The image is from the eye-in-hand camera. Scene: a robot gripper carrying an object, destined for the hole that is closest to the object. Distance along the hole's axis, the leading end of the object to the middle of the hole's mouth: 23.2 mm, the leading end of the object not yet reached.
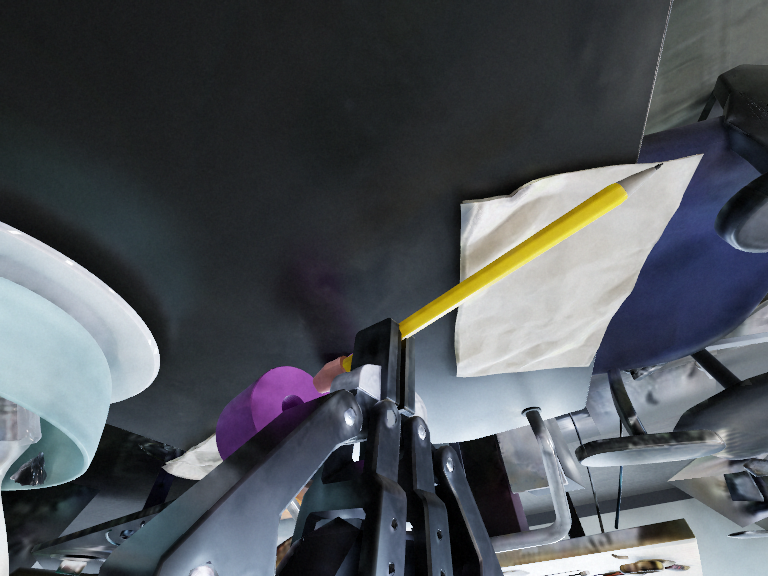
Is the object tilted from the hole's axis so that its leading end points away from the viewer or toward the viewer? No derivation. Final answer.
toward
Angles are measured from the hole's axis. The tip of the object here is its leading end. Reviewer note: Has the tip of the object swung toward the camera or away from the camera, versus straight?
The tip has swung 7.0° toward the camera.
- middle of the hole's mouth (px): [294, 408]
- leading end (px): [316, 386]
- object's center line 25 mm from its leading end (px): [352, 363]
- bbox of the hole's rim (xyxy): [281, 394, 305, 422]
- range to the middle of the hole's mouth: 19.2 cm
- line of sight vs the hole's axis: 38.4°
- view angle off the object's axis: 50.0°
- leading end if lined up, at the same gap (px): [319, 390]
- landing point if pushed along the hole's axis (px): [290, 404]
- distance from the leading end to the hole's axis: 2.8 mm
